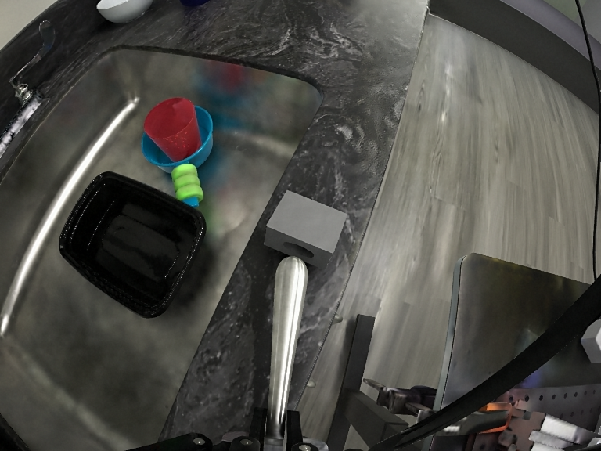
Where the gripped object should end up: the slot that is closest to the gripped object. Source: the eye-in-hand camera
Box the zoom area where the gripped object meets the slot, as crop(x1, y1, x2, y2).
crop(190, 220, 380, 410)
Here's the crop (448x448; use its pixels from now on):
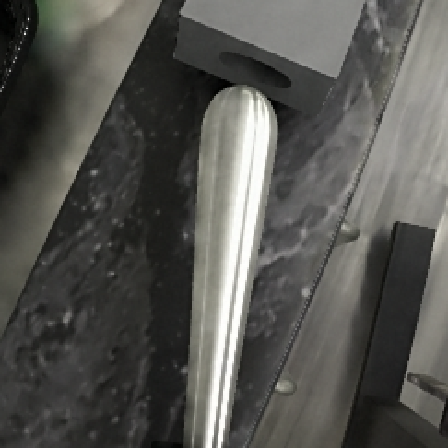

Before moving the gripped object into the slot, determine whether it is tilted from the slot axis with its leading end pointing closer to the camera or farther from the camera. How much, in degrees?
closer, 5°

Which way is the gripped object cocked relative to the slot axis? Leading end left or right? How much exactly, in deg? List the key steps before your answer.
Leading end at (244, 85)
50 mm back along its center line: (225, 264)
If it were straight, that would be at (170, 244)
The difference has a component of 59.2 px right
At about 4.08 px/mm, that's 59.2 / 4.08 = 14.5 mm
Its back end leans asin(14.5 / 50) = 17° that way, so its leading end points left
Answer: left, 17°

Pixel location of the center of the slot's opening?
(255, 70)

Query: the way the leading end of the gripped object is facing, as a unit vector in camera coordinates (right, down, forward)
[0.09, -0.85, 0.52]

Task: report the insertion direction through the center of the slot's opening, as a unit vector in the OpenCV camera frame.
[0.35, -0.71, 0.61]

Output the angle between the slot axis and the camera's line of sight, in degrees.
57°

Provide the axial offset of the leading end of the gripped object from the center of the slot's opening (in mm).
7.5 mm

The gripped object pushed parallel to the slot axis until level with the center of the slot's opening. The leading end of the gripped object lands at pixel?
(254, 65)

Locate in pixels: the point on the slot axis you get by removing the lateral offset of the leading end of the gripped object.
(245, 90)
